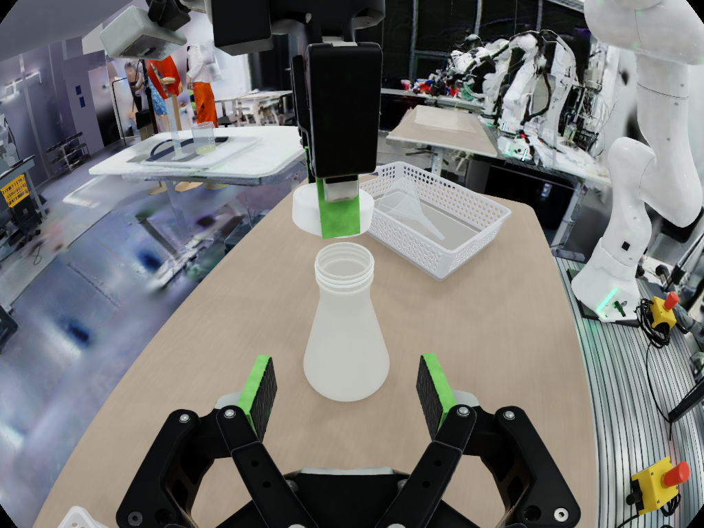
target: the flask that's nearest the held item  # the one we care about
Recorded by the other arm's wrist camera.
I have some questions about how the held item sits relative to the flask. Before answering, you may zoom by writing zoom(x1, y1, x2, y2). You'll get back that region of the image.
zoom(270, 170, 400, 300)
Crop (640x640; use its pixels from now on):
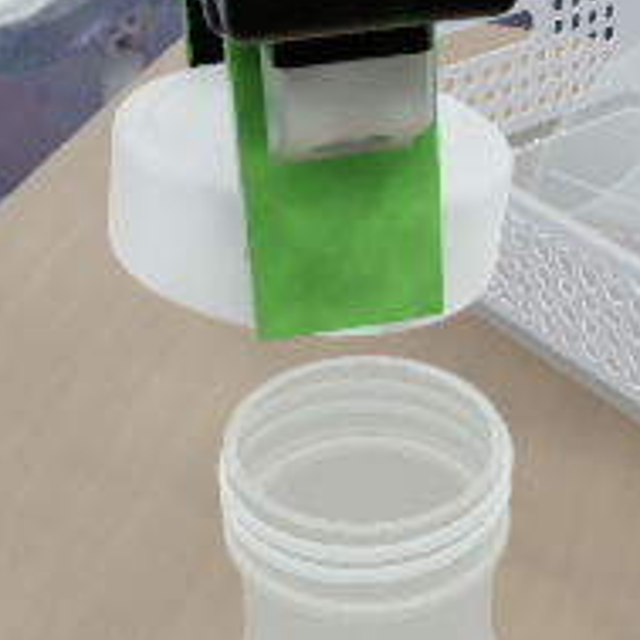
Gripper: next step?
Swing the held item's back end 8 deg left and 5 deg towards the camera, pivoting on its lower end. Shift the held item 8.7 mm right and 5.7 mm away from the camera. Then guide it straight on.
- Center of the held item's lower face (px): [302, 244]
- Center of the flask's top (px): [365, 436]
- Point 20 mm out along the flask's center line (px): [364, 333]
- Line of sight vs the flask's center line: 51 deg
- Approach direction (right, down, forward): [0.00, 0.77, 0.64]
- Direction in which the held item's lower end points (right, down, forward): [-0.13, 0.82, 0.55]
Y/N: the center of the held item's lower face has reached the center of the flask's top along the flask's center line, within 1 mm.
No
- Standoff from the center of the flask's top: 39.5 mm
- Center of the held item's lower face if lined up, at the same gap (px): [362, 222]
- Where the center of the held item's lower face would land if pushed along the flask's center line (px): [311, 461]
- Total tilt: 9 deg
